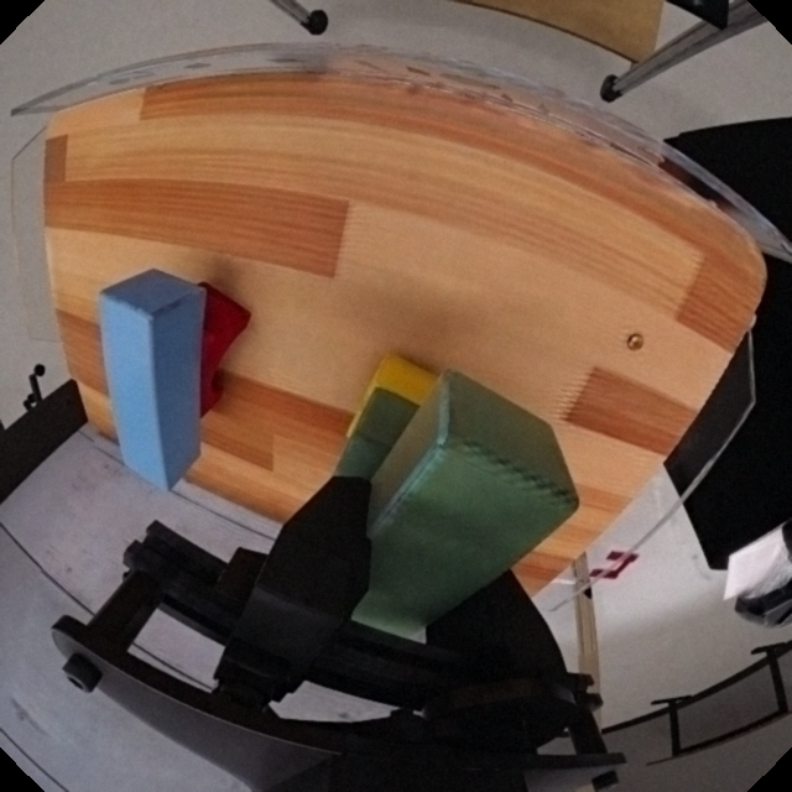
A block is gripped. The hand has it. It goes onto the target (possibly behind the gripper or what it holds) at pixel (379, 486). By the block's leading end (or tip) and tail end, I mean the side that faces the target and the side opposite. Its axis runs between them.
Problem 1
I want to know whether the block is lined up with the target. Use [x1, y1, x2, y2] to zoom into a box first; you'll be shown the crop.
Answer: [180, 310, 570, 700]
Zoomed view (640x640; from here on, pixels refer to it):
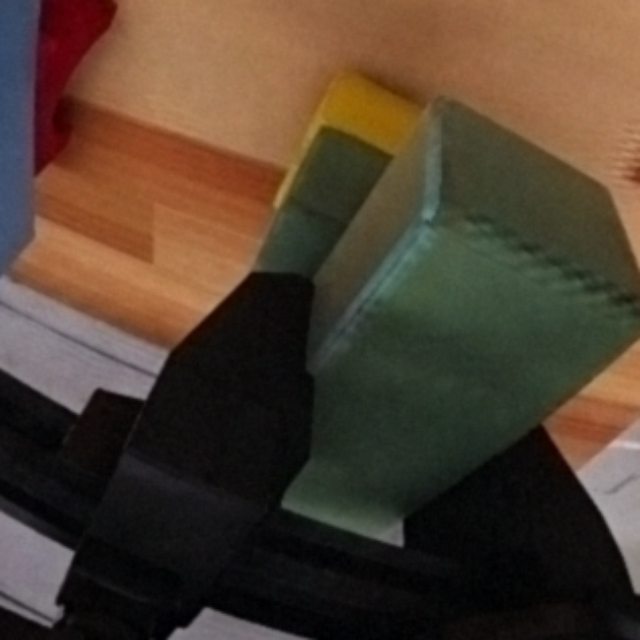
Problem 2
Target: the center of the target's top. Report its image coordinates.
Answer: [327, 288]
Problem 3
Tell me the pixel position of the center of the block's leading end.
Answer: [378, 330]
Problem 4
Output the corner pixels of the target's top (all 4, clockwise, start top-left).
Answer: [272, 201], [433, 266], [372, 357], [237, 303]
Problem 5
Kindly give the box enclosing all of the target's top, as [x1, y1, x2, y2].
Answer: [237, 201, 433, 357]
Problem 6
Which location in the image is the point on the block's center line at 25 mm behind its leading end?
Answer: [361, 449]
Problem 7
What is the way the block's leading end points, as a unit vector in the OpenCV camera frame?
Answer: [0.13, -0.45, 0.88]
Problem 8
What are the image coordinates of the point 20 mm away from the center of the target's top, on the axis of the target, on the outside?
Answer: [298, 372]
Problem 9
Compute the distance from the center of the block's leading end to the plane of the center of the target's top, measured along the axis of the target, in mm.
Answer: 7.9 mm
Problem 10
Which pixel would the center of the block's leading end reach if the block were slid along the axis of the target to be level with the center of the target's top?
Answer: [385, 297]
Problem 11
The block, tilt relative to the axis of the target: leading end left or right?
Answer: left
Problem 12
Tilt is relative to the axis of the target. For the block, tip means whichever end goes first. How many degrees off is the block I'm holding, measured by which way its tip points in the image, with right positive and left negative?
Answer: -3°
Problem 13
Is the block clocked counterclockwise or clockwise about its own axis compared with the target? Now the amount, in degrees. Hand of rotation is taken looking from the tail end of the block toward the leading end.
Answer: clockwise, 8 degrees
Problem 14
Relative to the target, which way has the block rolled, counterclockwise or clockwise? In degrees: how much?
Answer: clockwise, 8 degrees
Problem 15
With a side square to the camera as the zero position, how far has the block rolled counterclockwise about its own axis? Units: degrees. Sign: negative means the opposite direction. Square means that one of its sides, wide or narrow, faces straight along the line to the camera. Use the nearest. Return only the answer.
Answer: -24
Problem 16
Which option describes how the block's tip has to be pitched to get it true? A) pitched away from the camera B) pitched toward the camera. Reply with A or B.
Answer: B
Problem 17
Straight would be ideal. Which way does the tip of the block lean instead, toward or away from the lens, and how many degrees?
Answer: Away from the lens, 5°
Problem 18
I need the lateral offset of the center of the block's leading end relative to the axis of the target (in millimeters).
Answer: 11.1 mm
